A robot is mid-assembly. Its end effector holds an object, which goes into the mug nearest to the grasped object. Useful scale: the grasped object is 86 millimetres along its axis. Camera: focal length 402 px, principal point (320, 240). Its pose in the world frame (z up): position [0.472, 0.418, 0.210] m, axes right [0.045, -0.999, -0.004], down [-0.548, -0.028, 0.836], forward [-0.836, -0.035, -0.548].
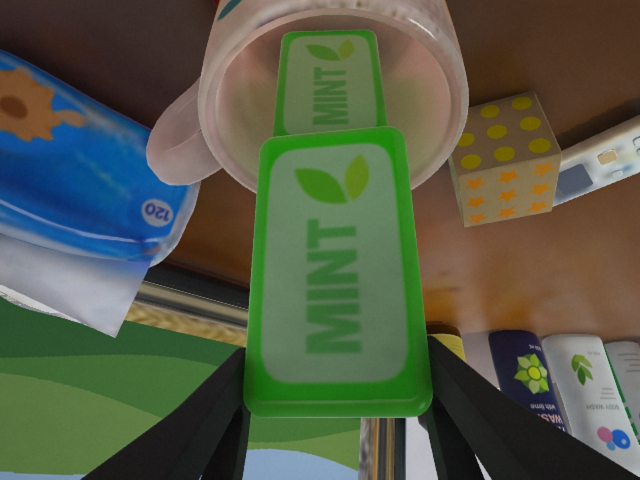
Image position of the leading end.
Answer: (333, 147)
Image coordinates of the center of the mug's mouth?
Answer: (332, 135)
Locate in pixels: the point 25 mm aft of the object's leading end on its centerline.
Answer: (334, 211)
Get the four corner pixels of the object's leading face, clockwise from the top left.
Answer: (264, 134), (397, 121), (396, 160), (279, 170)
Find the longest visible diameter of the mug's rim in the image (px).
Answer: 244
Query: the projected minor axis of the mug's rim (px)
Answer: 191
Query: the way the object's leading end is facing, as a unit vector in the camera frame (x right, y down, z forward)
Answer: [0.00, -0.92, 0.40]
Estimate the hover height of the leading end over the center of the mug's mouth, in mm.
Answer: 6.3
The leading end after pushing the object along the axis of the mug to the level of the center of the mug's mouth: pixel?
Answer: (333, 135)
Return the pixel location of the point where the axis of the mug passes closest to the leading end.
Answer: (332, 147)
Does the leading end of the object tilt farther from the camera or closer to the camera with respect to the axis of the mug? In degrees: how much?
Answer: 10° closer
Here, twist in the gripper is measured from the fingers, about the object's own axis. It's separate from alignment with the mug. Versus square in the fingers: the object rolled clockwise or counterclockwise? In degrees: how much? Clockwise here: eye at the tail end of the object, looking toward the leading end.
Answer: 6° counterclockwise
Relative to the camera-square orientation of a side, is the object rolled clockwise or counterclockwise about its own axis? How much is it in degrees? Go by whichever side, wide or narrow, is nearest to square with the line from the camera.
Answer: 6° counterclockwise
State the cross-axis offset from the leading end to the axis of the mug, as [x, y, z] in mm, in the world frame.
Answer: [0.1, 0.4, 0.0]
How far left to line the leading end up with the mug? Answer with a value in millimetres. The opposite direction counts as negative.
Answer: 0.4
